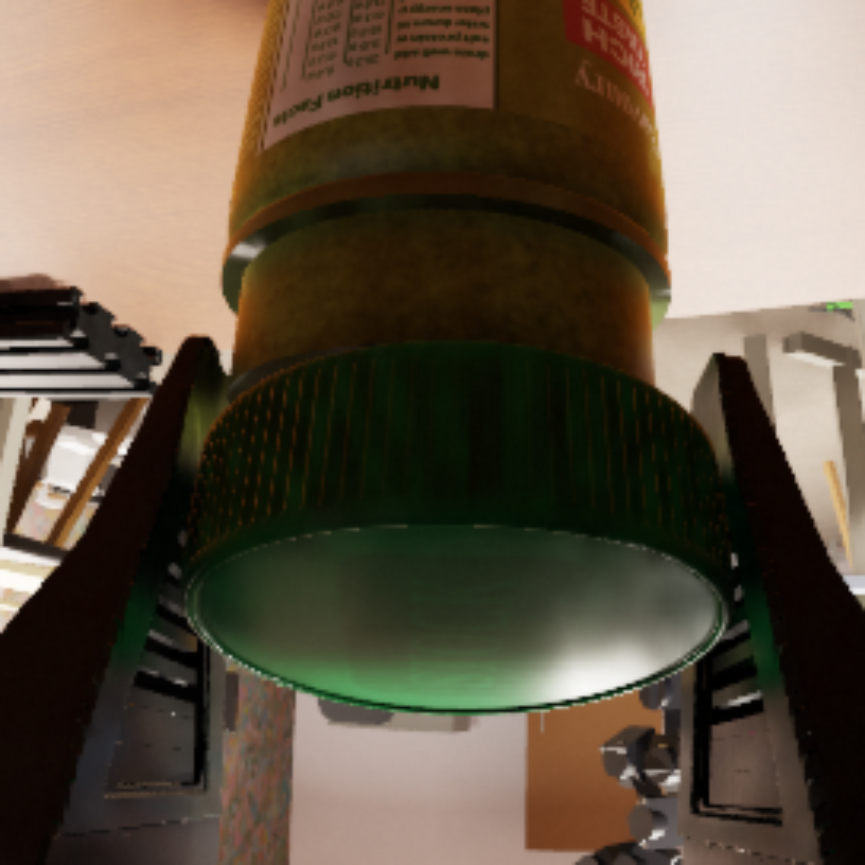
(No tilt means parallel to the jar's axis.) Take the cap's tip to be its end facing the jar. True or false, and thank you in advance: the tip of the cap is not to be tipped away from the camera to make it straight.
True
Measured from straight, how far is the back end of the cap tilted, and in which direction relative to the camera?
17.7°, toward the camera
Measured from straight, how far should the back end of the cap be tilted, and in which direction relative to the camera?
17.7°, away from the camera
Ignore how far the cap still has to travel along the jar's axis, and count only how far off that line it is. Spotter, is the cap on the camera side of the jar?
Yes
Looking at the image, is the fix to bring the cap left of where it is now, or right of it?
The fix is to bring it left.
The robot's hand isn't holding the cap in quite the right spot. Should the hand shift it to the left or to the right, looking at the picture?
It should shift it to the left.
